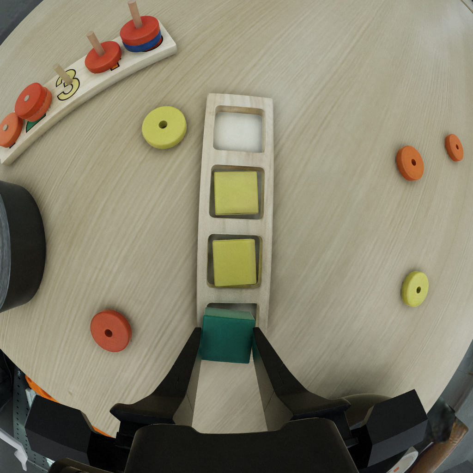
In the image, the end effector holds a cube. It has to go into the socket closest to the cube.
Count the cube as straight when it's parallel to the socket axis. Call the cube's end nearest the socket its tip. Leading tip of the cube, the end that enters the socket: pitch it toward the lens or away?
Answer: Toward the lens
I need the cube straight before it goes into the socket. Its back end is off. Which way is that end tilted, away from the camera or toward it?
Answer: Toward the camera.
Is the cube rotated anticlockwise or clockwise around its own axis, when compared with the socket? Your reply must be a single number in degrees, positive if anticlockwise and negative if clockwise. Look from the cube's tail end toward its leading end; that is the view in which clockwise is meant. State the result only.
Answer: -5
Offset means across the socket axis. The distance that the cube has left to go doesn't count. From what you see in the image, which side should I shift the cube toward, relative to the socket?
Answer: The right
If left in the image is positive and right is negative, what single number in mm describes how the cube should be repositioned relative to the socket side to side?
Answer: -5 mm
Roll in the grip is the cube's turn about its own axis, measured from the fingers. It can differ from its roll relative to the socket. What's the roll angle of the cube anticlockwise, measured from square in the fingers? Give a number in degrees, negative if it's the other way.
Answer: -6
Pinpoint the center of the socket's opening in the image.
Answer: (232, 327)
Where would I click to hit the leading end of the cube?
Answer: (225, 329)
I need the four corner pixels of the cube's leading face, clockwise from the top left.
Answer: (205, 306), (250, 311), (245, 350), (201, 346)
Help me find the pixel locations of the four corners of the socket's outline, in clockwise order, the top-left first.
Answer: (206, 302), (259, 303), (256, 349), (205, 349)
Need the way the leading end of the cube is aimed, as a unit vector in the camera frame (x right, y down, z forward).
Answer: [-0.08, 0.07, 0.99]
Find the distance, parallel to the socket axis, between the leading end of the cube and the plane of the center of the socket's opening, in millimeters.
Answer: 3 mm
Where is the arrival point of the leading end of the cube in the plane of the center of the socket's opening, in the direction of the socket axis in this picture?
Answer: (225, 327)
